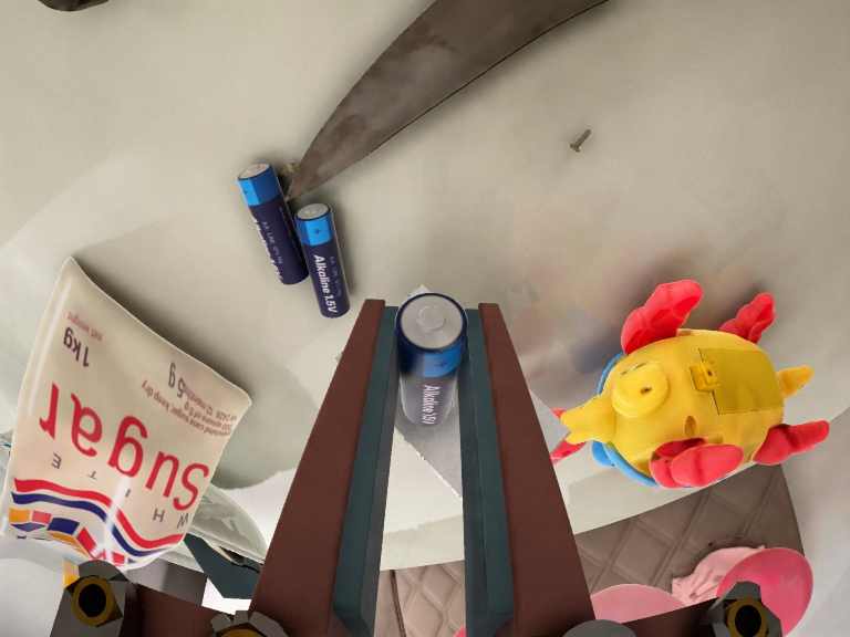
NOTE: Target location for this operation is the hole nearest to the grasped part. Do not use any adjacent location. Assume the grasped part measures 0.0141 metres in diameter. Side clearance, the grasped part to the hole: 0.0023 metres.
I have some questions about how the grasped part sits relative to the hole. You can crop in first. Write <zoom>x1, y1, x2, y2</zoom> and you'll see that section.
<zoom>310, 270, 510, 470</zoom>
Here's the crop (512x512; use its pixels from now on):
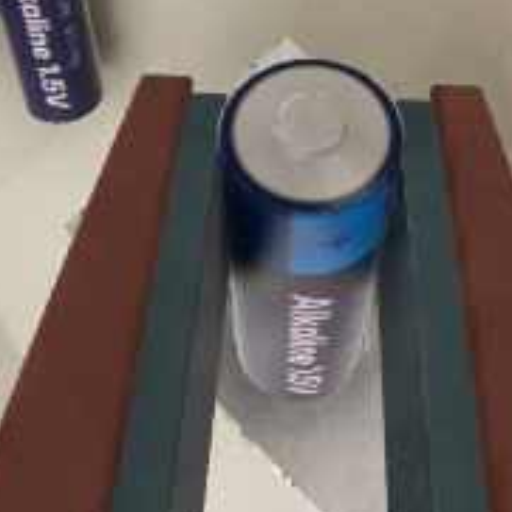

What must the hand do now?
Swing the grasped part's tail end 10 deg down in the image, pivoting on its leading end. Move the grasped part 5 mm up in the image. Then slide it straight in.

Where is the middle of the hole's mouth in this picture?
(304, 307)

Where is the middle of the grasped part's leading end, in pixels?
(298, 345)

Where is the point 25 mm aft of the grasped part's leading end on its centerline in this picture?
(303, 260)

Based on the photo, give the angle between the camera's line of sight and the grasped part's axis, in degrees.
19

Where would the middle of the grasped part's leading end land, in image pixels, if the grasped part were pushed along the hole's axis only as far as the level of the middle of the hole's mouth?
(297, 349)

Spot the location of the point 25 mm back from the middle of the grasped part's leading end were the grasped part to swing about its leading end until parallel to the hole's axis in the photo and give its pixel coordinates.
(298, 304)

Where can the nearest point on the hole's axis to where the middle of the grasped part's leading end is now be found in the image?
(304, 301)
